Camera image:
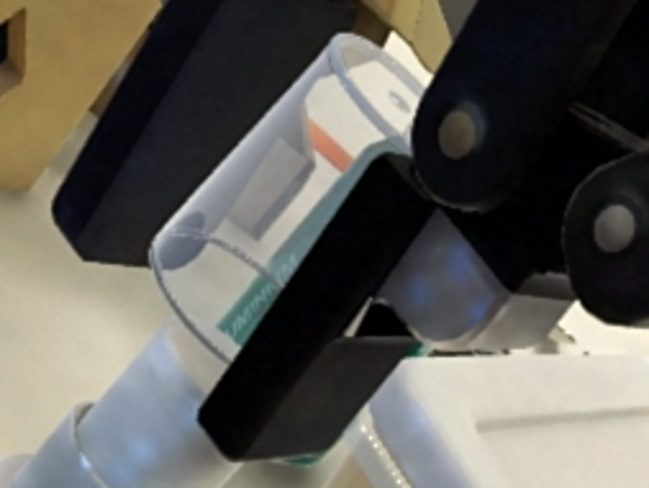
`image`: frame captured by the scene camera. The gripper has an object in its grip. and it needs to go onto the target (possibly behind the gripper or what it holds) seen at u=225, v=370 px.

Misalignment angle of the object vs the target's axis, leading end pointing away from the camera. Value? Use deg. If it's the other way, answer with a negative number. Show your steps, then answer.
If it were straight, the object would be seen about 67° from end-on
It's seen about 64° from end-on
Its back end leans 67 - 64 = 3° toward the camera, so its leading end points away from the camera
=> 3

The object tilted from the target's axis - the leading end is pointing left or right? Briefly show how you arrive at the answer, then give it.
Leading end at (240, 314)
30 mm back along its center line: (392, 111)
If it were straight, that would be at (407, 121)
The difference has a component of 17.7 px left
At about 9.7 px/mm, that's 17.7 / 9.7 = 1.8 mm
Its back end leans asin(1.8 / 30) = 3° that way, so its leading end points right
=> Right

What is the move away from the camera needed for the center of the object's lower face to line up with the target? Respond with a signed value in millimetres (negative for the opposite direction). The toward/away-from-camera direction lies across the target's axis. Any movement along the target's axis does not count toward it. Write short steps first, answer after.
Leading end at (240, 314), target at (225, 370)
Gap along the axis ≈ 3.5 mm
Pushed straight on, it lands at (222, 334)
Its miss has a component of 23.0 px away from the camera
Scale that way ≈ 3.4 px/mm
Offset = 23.0 / 3.4 = 6.8 mm
=> -6.8
